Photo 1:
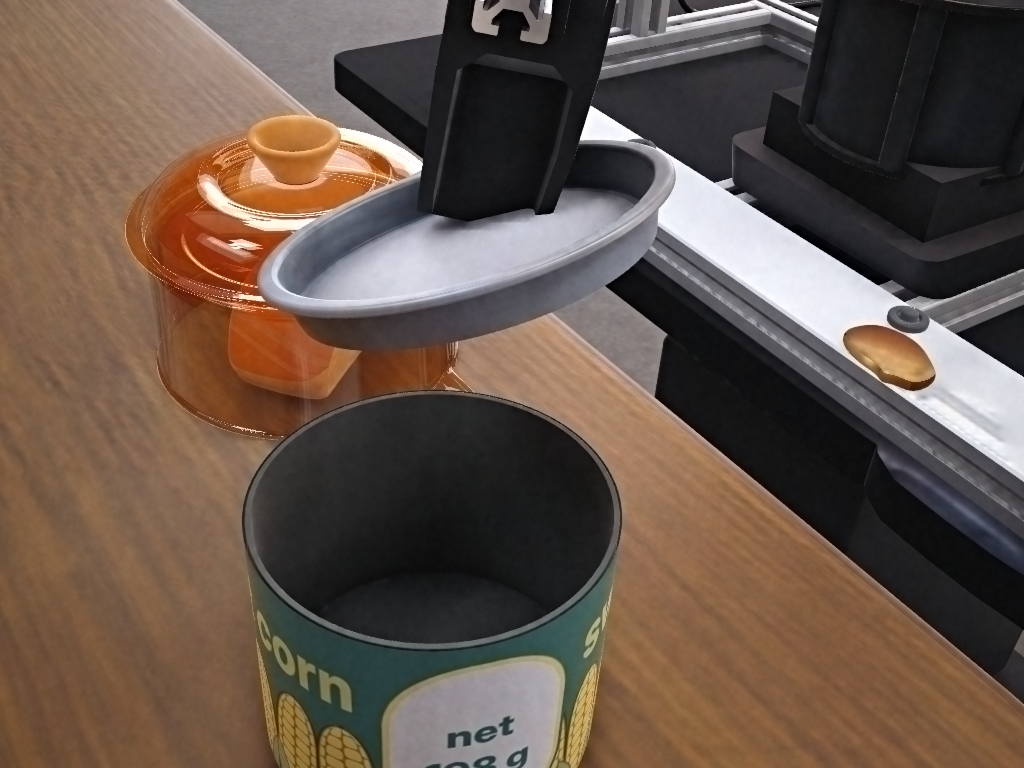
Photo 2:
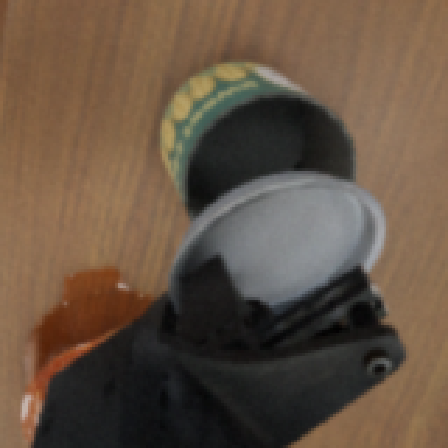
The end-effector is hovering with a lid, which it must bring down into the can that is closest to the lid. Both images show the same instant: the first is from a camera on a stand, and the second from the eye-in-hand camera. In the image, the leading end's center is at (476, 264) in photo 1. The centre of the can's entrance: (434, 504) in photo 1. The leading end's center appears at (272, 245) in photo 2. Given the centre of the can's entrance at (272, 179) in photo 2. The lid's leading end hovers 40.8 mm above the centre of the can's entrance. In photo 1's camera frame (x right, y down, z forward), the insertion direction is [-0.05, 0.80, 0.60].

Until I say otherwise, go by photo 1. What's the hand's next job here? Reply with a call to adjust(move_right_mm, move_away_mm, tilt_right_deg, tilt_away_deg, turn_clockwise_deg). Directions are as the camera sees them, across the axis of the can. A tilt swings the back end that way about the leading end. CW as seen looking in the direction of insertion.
adjust(-5.8, -12.3, 17, -11, 0)
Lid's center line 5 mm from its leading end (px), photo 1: (468, 235)
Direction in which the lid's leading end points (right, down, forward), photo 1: [0.25, 0.87, 0.43]
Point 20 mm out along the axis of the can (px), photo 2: (291, 202)
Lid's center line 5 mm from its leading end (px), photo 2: (277, 258)
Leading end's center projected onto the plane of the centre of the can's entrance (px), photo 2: (237, 193)
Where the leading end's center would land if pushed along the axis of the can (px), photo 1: (468, 458)
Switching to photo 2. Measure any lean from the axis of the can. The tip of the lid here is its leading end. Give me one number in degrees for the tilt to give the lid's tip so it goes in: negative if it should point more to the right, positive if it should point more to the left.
-3°
